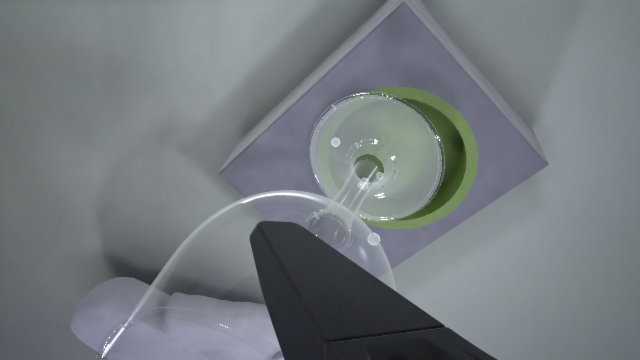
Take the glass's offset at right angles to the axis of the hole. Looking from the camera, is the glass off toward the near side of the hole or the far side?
Near side
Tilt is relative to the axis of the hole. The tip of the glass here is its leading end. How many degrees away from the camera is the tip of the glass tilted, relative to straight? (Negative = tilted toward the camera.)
4.0°
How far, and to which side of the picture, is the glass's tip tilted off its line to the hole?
9.0° to the right
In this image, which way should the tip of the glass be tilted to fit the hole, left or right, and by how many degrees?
Left, 9.0 degrees
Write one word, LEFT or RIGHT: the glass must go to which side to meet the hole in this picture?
RIGHT
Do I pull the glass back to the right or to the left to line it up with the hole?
right
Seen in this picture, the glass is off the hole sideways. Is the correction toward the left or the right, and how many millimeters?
Toward the right, 8.8 mm
